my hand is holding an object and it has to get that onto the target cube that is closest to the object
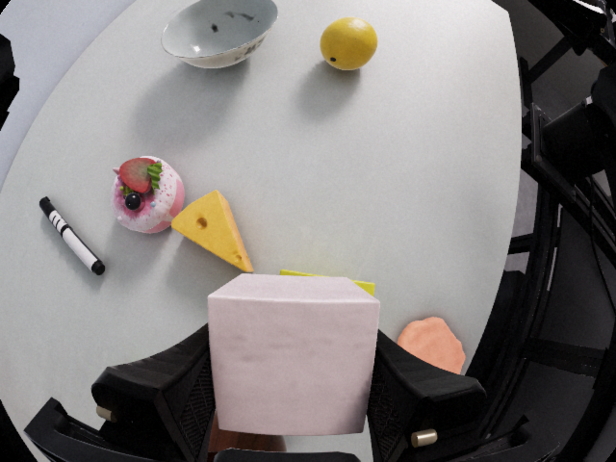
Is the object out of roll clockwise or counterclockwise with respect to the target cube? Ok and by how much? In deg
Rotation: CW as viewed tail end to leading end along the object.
counterclockwise, 7°
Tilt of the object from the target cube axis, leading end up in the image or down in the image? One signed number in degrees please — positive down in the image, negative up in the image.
-8
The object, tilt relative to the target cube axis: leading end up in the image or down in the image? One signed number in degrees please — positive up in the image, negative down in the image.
+8
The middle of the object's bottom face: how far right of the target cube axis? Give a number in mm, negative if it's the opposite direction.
-17.3
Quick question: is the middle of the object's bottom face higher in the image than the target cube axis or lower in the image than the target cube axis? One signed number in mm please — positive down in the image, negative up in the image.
-0.6
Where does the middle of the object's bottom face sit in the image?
(292, 326)
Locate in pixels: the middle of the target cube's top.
(321, 324)
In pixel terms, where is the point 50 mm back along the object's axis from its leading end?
(292, 366)
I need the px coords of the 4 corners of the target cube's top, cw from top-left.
(280, 268), (376, 282), (360, 373), (265, 362)
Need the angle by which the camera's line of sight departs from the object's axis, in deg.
19°
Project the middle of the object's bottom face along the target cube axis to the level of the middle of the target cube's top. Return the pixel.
(292, 323)
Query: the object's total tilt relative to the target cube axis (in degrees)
8°
